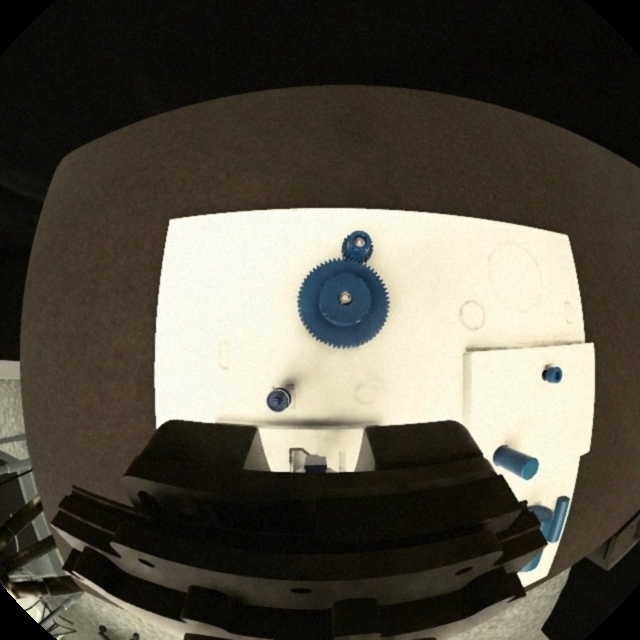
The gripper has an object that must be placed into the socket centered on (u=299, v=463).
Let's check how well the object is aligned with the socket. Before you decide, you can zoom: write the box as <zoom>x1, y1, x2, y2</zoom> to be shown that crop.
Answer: <zoom>270, 400, 370, 500</zoom>
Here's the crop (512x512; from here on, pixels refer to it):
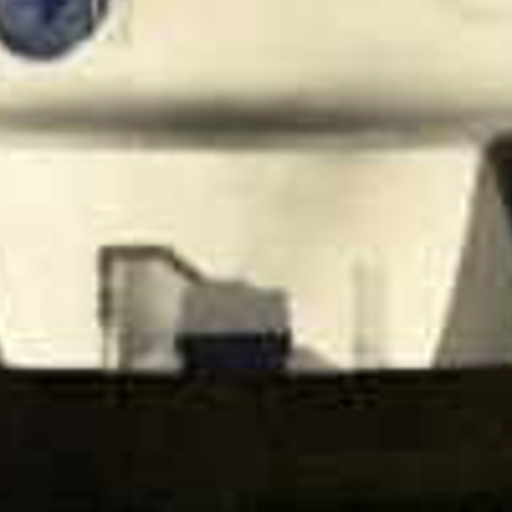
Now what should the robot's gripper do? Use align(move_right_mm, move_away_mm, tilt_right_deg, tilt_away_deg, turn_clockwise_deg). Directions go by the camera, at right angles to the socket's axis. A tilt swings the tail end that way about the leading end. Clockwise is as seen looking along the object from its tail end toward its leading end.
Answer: align(-10.7, 5.2, 0, 2, 0)
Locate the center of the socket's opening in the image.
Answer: [152, 323]
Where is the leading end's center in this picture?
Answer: [236, 345]
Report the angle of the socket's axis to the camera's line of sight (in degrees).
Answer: 21°
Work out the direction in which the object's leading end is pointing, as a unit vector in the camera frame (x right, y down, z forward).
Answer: [-0.01, 0.17, 0.99]
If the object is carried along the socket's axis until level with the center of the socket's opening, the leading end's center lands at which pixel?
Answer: [238, 297]
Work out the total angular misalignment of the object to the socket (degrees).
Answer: 2°
